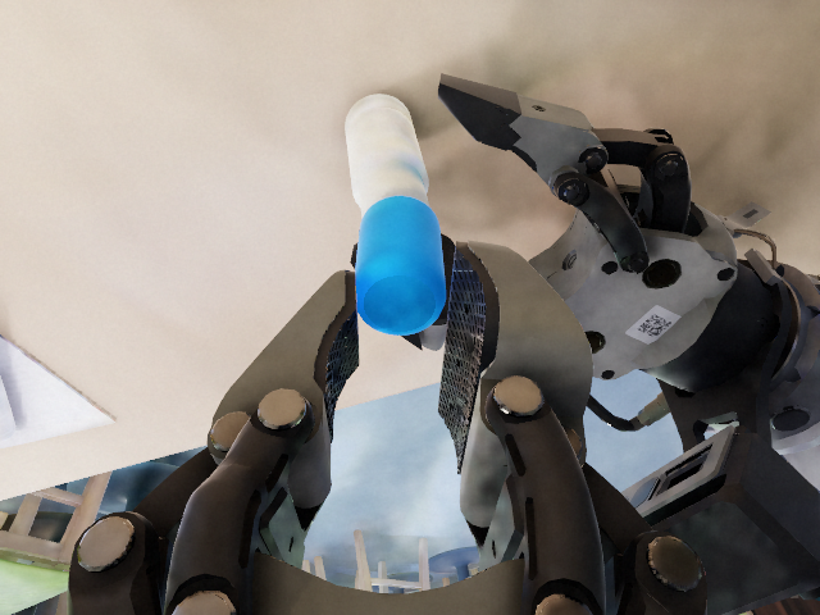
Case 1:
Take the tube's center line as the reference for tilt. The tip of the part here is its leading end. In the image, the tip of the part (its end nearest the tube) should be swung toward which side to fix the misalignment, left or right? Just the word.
left

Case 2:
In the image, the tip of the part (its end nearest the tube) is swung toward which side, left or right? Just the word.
right

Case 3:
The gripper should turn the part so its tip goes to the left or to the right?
So the tip goes to the left.

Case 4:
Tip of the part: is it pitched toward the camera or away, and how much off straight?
Away, 10°

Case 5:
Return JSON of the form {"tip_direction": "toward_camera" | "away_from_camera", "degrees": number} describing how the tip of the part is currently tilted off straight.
{"tip_direction": "away_from_camera", "degrees": 10}
